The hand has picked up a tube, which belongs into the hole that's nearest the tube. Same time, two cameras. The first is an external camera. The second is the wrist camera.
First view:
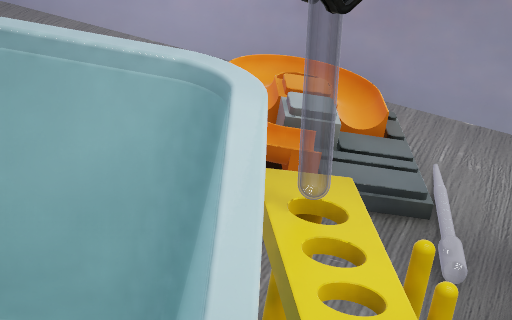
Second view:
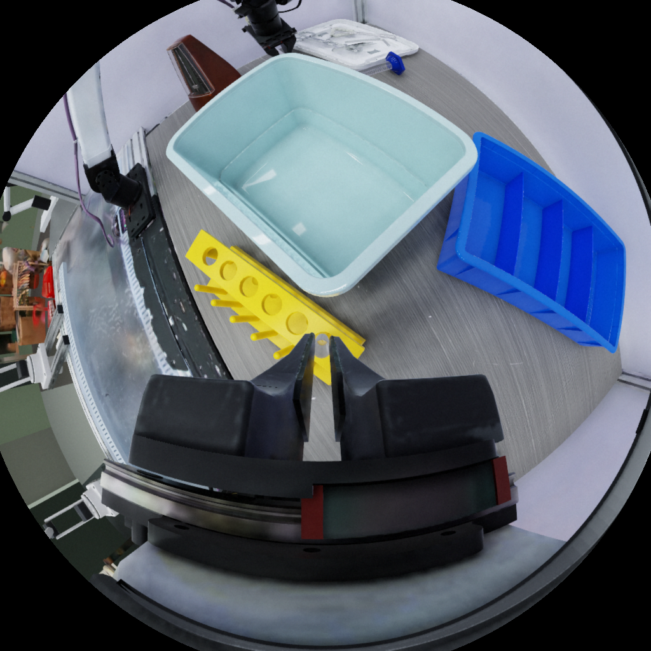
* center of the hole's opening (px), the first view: (318, 210)
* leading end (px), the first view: (312, 199)
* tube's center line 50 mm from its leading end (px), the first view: (322, 59)
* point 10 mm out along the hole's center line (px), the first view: (323, 185)
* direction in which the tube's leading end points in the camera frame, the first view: [-0.05, 0.95, 0.29]
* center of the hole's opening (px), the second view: (323, 343)
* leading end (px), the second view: (322, 339)
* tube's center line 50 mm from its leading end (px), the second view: (321, 344)
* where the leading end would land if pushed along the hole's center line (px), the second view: (323, 338)
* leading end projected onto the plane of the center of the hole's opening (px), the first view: (310, 212)
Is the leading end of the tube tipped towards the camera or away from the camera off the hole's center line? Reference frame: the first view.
towards
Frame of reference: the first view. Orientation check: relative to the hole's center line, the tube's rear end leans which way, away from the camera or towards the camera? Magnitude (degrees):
away, 4 degrees
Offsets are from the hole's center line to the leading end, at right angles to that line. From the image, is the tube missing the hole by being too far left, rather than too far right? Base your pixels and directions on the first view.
Yes
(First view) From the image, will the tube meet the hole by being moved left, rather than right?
No
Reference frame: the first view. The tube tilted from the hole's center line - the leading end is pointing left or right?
right
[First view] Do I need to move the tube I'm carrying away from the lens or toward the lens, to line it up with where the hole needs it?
I need to move it away from the lens.
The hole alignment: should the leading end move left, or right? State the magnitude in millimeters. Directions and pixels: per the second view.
right, 0.1 mm
